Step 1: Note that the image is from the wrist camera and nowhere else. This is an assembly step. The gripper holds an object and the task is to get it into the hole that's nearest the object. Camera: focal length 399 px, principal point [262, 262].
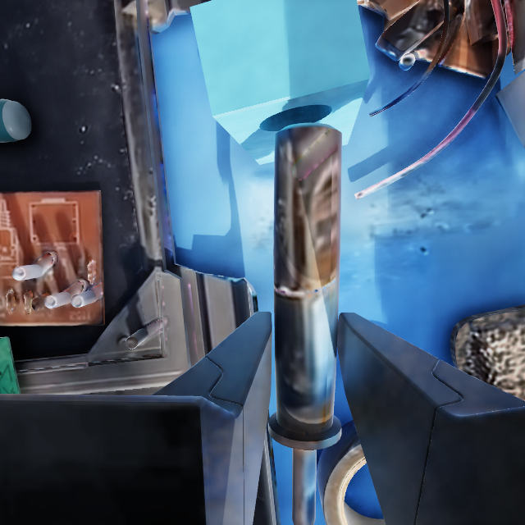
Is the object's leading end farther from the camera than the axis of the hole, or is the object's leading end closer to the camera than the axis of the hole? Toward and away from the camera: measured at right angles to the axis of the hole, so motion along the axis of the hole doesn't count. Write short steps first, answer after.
Leading end at [308, 129], hole at [295, 118]
Gap along the axis ≈ 4.7 mm
Pushed straight in, it lands at [304, 110]
Its miss has a component of 5.7 px closer to the camera
Scale that way ≈ 1.07 px/mm
Offset = 5.7 / 1.07 = 5.3 mm
So: closer
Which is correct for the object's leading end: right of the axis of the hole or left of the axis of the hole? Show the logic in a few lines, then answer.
Leading end at [308, 129], hole at [295, 118]
Gap along the axis ≈ 4.7 mm
Pushed straight in, it lands at [304, 110]
Its miss has a component of 10.4 px right
Scale that way ≈ 3.86 px/mm
Offset = 10.4 / 3.86 = 2.7 mm
So: right
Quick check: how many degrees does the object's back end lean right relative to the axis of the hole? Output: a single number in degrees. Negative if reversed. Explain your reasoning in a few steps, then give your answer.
Leading end at [308, 129]
50 mm back along its center line: [305, 321]
If it were straight, that would be at [344, 318]
The difference has a component of 38.6 px left
At about 3.8 px/mm, that's 38.6 / 3.8 = 10.2 mm
Its back end leans asin(10.2 / 50) = 12° that way, so its leading end points right
So: -12
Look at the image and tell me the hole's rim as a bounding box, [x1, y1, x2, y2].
[259, 104, 331, 131]
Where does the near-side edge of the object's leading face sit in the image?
[306, 120]
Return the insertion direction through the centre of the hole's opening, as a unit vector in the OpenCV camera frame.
[-0.20, -0.98, -0.06]
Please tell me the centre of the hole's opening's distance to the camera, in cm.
11.5 cm
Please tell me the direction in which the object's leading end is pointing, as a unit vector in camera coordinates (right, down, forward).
[0.00, -1.00, -0.09]
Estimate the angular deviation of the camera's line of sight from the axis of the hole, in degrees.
75°
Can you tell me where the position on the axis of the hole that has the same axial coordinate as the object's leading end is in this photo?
[298, 136]
